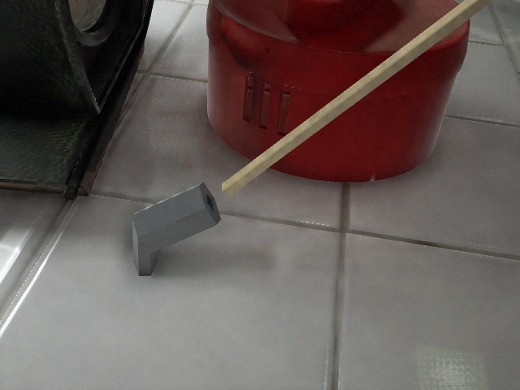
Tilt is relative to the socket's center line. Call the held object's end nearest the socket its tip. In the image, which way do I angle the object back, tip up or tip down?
Tip up
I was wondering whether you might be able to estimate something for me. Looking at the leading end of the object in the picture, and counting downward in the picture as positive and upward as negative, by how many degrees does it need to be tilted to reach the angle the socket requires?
-12°
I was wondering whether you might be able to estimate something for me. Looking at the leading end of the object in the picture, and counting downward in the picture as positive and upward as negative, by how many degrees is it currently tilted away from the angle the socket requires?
+12°
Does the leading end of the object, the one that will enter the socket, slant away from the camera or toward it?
away
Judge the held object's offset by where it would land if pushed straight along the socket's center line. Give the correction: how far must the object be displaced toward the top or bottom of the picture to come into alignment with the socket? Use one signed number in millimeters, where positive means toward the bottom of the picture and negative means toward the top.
+1.9 mm
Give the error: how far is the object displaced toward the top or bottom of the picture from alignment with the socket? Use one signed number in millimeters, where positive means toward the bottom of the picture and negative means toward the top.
-1.9 mm
